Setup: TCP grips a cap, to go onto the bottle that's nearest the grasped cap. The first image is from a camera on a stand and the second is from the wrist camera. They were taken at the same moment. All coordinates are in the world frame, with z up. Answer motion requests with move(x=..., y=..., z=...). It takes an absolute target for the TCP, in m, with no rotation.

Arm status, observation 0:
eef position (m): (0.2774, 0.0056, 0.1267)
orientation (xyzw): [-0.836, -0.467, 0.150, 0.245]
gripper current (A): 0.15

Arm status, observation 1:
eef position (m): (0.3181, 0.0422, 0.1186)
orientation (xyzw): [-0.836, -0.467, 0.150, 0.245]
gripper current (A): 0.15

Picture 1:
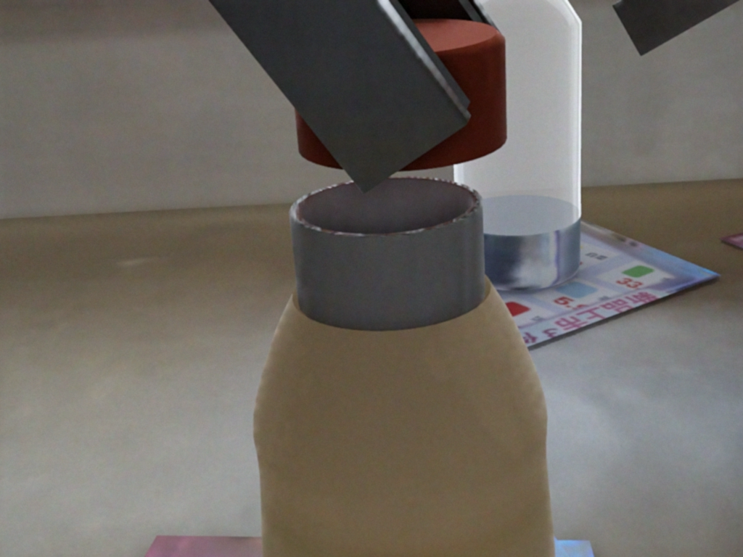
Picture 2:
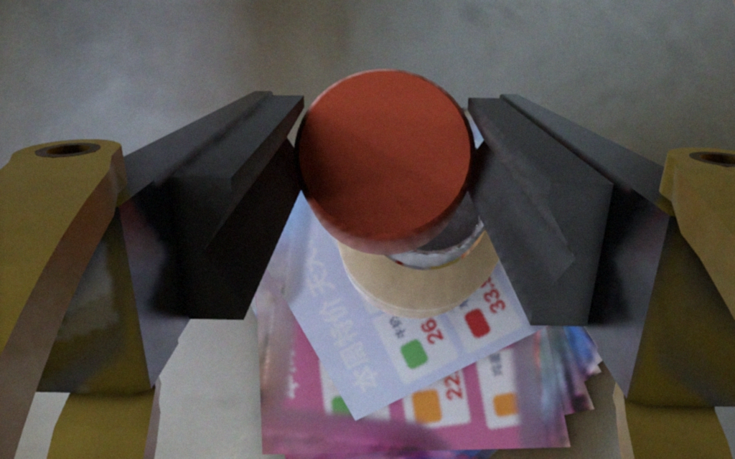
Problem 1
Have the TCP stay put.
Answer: move(x=0.3181, y=0.0422, z=0.1186)
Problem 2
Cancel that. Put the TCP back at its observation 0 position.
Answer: move(x=0.2774, y=0.0056, z=0.1267)
